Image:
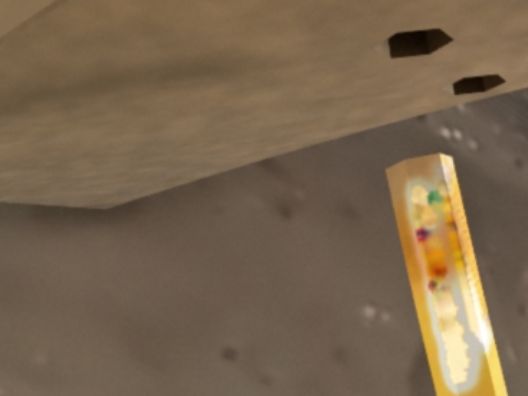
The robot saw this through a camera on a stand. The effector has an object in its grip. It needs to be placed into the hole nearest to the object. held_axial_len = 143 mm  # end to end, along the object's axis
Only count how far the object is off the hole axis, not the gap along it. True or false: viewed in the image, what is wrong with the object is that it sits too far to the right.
False
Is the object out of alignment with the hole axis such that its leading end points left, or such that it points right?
Left
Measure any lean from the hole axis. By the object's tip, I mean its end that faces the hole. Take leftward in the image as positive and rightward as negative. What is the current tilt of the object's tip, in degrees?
3°
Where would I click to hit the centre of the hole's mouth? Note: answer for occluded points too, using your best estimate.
(413, 44)
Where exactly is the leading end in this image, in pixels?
(419, 163)
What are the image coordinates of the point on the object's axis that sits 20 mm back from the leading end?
(456, 328)
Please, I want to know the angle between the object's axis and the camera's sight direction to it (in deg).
79°
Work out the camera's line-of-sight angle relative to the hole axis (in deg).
69°
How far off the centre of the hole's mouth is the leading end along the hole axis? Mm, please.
15 mm
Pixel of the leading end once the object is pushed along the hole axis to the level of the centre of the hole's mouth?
(401, 48)
